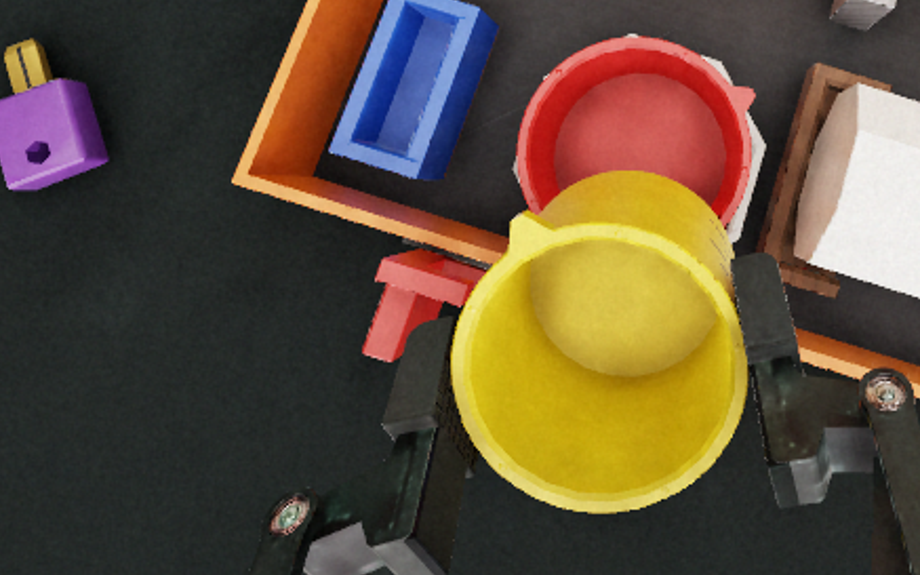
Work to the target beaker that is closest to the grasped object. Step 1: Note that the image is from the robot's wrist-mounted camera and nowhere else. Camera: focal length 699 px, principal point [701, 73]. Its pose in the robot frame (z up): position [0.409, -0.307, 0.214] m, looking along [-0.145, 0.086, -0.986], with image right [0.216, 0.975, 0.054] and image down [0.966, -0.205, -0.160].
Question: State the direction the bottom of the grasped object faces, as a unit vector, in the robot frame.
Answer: [-0.20, 0.10, -0.97]

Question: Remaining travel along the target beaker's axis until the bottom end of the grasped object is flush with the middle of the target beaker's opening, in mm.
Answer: Hard to tell when looking along the axis: about 0 to 11 mm. A side view would settle it.
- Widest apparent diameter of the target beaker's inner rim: 216 px
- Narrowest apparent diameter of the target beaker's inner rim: 210 px
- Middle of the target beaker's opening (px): [635, 151]
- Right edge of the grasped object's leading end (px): [736, 278]
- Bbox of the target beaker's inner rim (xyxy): [527, 46, 741, 261]
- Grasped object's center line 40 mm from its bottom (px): [602, 361]

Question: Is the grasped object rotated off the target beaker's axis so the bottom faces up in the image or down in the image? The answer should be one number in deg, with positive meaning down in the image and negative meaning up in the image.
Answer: -13

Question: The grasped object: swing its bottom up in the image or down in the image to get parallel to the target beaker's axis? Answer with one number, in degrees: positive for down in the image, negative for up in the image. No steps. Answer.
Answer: 13
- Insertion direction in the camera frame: [-0.05, 0.16, 0.99]

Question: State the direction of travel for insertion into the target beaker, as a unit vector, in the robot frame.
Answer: [0.00, 0.00, -1.00]

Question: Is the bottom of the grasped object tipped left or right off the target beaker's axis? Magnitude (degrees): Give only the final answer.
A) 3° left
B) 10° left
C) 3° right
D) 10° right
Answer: C

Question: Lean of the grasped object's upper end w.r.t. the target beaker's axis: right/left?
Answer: Left

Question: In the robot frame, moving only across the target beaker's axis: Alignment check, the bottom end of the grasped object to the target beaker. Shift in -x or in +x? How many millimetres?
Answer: -x, 27.3 mm
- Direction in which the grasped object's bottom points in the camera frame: [0.00, -0.06, 1.00]
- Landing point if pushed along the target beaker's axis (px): [629, 272]
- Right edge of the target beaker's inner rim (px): [741, 151]

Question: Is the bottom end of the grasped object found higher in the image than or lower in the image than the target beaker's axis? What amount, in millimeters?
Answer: Lower, 28.1 mm

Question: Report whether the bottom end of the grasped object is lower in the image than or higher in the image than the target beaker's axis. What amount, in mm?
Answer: Lower, 28.1 mm
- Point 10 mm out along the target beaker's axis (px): [633, 149]
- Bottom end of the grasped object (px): [628, 276]
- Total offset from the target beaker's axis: 28.1 mm
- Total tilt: 13°
